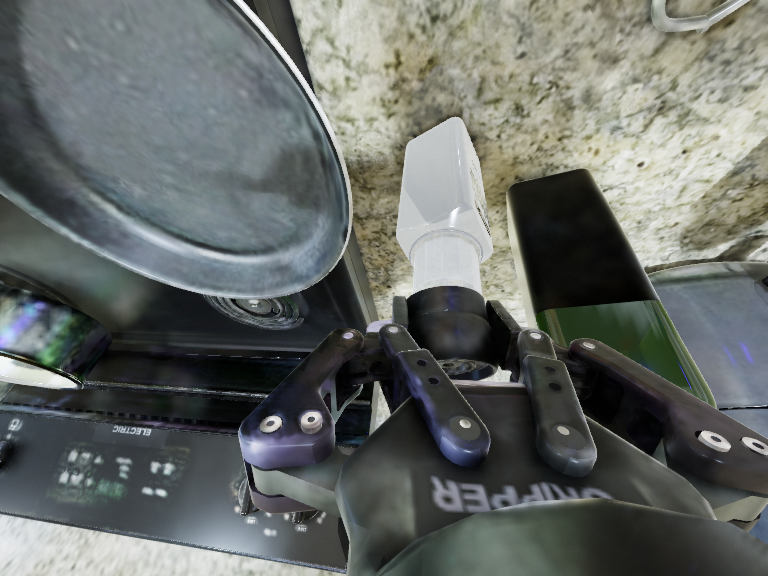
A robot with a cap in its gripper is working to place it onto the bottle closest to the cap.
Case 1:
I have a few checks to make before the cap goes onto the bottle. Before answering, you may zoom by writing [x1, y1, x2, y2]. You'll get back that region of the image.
[350, 270, 500, 420]
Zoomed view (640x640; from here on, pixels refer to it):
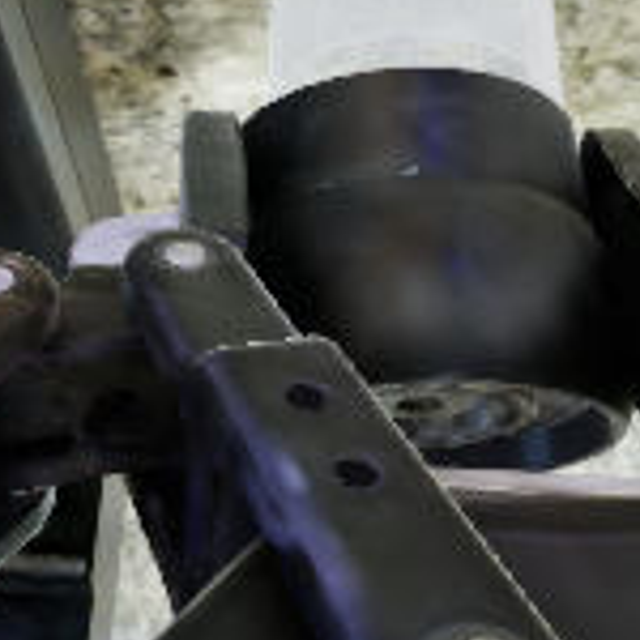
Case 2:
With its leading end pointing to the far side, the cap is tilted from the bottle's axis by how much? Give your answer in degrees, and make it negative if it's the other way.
-6
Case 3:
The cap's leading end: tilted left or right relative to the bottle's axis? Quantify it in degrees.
4 degrees left
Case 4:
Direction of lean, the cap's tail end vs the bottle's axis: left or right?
Right
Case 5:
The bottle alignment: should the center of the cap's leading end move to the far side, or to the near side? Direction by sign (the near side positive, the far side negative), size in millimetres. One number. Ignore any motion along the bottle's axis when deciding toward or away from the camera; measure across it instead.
-2
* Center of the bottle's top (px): (409, 119)
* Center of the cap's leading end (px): (396, 155)
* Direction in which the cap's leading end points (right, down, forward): [0.02, -0.85, 0.52]
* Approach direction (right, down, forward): [0.11, -0.80, 0.59]
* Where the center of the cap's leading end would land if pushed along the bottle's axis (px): (395, 113)
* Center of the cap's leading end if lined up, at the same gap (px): (410, 161)
